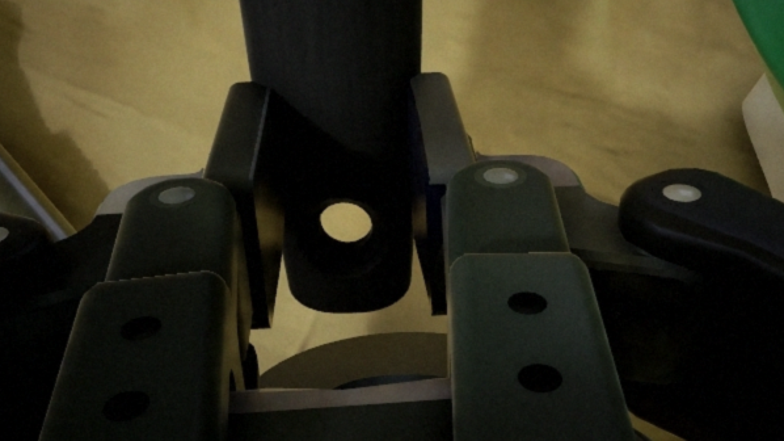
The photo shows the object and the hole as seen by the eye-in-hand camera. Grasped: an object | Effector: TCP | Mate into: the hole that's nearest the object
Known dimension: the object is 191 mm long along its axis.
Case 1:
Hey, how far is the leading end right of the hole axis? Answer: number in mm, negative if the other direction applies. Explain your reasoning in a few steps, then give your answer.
Leading end at [350, 300], hole at [401, 402]
Gap along the axis ≈ 20.6 mm
Pushed straight in, it lands at [356, 406]
Its miss has a component of 44.3 px left
Scale that way ≈ 5.57 px/mm
Offset = 44.3 / 5.57 = 8.0 mm
Answer: -8.0
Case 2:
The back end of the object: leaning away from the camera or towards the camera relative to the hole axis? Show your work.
Leading end at [350, 300]
30 mm back along its center line: [340, 134]
If it were straight, that would be at [341, 129]
The difference has a component of 3.6 px towards the camera
At about 1.28 px/mm, that's 3.6 / 1.28 = 2.8 mm
Its back end leans asin(2.8 / 30) = 5° that way, so its leading end points away from the camera
Answer: towards
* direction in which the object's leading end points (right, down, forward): [0.03, 0.93, 0.38]
